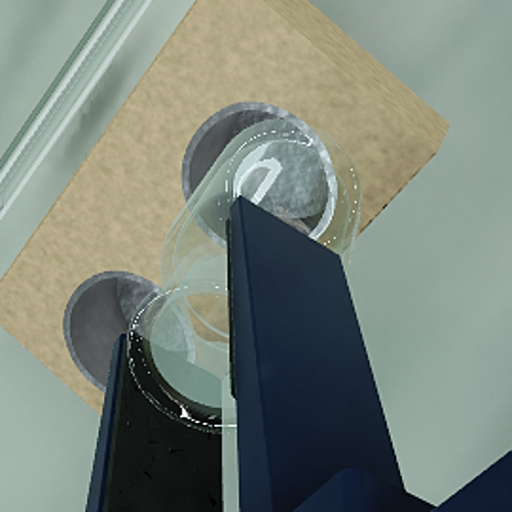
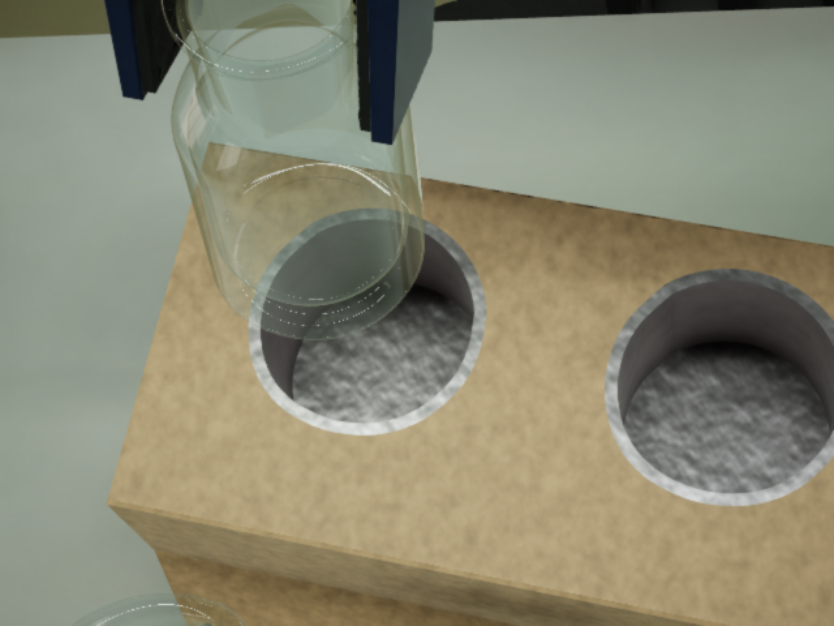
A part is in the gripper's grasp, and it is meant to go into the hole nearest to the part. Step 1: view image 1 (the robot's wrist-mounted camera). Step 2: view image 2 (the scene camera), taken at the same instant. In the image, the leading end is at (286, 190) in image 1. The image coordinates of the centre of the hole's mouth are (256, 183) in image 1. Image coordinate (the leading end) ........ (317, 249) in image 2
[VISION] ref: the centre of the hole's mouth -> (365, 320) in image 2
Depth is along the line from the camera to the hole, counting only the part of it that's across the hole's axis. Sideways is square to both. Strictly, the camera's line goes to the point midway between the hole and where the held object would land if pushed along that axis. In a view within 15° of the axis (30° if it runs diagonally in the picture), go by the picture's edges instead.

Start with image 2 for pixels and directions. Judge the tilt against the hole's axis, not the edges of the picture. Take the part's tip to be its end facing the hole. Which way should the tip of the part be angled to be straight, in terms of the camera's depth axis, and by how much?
Away from the camera, 6°
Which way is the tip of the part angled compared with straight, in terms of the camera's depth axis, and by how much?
Toward the camera, 6°
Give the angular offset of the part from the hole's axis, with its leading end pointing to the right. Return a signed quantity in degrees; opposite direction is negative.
-6
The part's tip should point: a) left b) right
b
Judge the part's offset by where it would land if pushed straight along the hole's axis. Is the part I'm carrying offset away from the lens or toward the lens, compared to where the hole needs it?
It's offset away from the lens.
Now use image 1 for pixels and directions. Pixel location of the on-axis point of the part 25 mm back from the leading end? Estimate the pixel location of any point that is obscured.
(270, 226)
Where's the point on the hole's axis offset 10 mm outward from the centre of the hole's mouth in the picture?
(246, 191)
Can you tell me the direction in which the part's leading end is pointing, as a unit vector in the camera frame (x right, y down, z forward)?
[0.22, -0.43, 0.88]
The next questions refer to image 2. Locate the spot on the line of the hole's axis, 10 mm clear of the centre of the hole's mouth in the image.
(358, 304)
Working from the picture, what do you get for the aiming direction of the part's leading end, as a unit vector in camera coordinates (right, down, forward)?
[0.06, 0.46, 0.88]
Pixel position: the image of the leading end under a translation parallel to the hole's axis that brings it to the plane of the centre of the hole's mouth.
(328, 273)
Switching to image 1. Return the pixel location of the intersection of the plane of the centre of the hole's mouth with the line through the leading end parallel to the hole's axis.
(298, 178)
